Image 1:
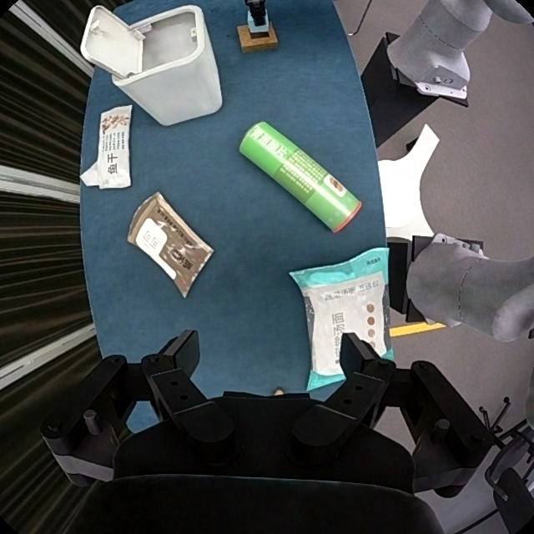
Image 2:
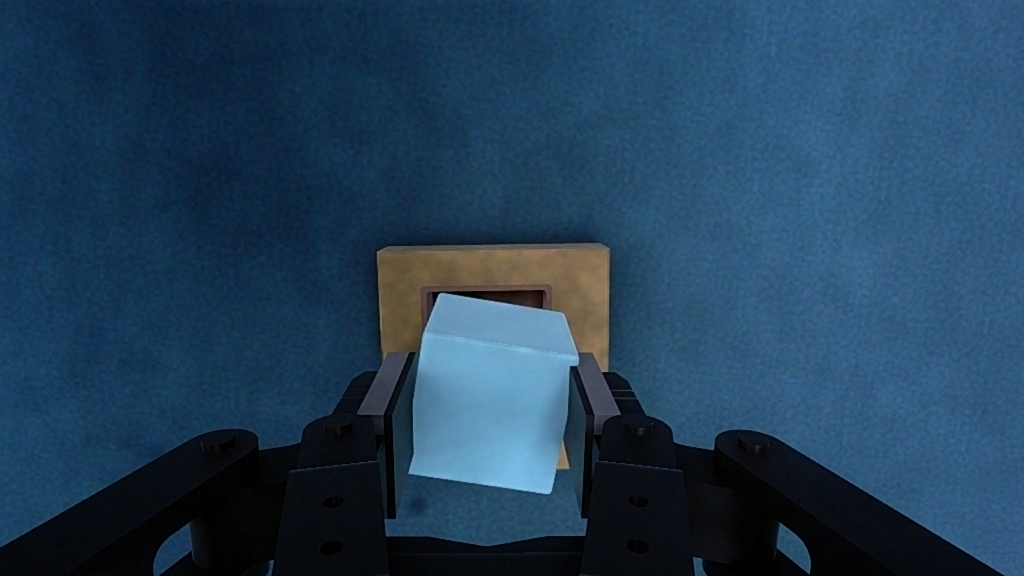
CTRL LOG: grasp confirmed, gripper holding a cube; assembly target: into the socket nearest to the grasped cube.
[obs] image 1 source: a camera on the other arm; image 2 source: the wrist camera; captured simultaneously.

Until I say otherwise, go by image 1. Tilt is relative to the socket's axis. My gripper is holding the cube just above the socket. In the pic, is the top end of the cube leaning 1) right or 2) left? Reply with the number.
2
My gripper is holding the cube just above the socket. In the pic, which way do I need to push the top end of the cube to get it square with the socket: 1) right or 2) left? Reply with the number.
1
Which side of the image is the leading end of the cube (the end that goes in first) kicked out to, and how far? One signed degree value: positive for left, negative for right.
-5°
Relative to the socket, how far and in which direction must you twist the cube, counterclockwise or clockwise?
Twist it 11° counterclockwise.
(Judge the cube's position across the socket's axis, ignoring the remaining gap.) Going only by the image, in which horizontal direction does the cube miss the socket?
Rightward
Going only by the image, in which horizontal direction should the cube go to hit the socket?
Leftward
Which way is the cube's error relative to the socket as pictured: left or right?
Right
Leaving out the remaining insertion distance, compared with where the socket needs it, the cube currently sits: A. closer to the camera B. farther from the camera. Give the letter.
A
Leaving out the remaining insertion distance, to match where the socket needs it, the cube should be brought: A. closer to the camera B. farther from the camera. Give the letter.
B
